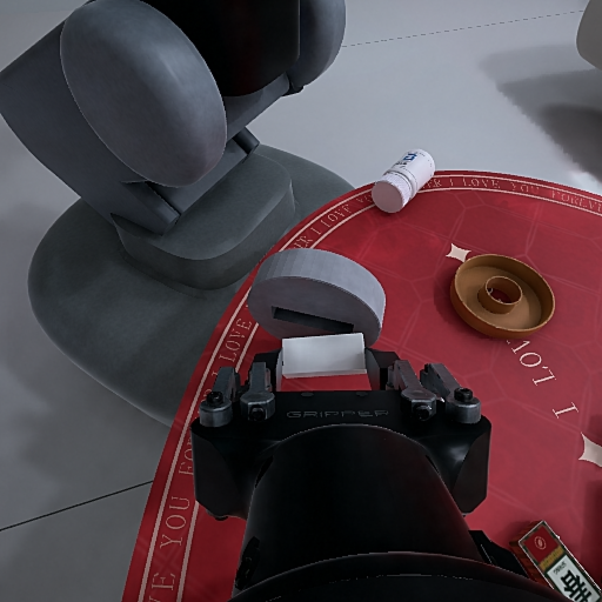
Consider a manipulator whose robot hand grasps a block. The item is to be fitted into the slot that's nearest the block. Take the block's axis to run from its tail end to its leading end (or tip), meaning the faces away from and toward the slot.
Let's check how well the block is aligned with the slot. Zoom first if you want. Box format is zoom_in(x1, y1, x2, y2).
zoom_in(230, 240, 420, 430)
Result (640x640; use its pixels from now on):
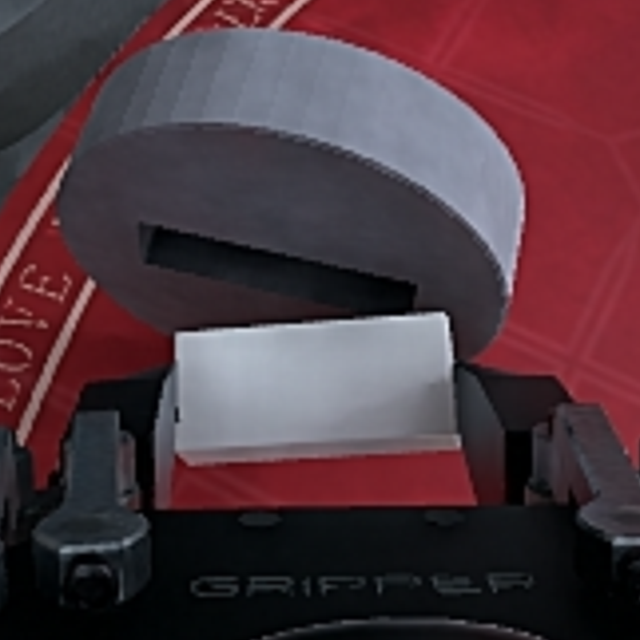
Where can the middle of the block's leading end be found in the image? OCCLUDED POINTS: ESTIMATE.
(312, 331)
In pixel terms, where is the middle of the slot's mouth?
(274, 273)
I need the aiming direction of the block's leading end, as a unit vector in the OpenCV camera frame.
[-0.01, -0.91, 0.42]
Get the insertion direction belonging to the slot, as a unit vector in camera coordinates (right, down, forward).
[0.26, -0.80, 0.54]
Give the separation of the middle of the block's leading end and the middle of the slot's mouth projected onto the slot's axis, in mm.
10.2 mm
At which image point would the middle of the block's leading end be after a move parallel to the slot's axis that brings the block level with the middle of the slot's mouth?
(324, 285)
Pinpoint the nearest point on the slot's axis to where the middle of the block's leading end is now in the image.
(261, 318)
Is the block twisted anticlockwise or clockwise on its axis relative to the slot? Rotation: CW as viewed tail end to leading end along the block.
Anticlockwise
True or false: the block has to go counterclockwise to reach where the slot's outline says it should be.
False.
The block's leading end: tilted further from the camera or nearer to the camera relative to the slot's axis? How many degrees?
Nearer, 8°
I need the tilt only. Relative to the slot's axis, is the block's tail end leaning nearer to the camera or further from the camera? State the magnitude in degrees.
Further, 8°
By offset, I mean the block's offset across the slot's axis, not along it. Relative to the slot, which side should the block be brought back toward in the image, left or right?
Left
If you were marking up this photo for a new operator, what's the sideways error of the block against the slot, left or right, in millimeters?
Right, 9.8 mm
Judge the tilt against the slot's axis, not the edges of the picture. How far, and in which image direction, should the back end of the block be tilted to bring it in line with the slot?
16° to the left
